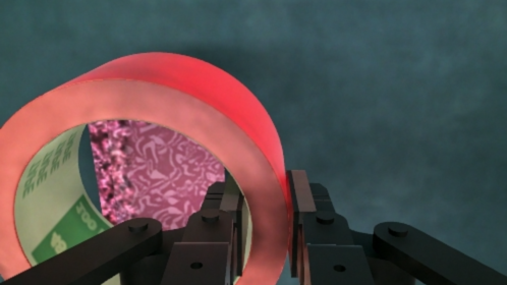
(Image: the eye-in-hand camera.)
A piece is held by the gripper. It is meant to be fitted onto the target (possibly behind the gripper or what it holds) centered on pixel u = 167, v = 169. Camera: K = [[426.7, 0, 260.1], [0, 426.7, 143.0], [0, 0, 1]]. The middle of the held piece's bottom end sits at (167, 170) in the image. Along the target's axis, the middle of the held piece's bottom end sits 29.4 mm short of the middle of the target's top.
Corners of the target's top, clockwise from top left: (101, 83), (223, 84), (226, 246), (119, 244)
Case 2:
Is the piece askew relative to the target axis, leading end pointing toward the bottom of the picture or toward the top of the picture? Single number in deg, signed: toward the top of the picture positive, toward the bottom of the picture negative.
2
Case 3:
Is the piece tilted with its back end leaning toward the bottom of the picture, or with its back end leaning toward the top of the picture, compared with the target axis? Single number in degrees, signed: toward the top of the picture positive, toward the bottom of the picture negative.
-2
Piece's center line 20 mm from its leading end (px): (155, 191)
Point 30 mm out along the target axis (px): (151, 195)
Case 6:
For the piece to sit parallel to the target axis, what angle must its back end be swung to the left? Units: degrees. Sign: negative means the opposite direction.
1
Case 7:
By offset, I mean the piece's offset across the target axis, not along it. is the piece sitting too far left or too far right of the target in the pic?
too far right
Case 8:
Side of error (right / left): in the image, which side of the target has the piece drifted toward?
Right
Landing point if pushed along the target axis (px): (181, 148)
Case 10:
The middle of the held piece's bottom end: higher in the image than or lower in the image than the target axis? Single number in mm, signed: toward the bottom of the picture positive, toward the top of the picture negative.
-11.5
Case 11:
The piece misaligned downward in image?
No
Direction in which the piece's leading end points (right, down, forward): [0.02, -0.35, 0.94]
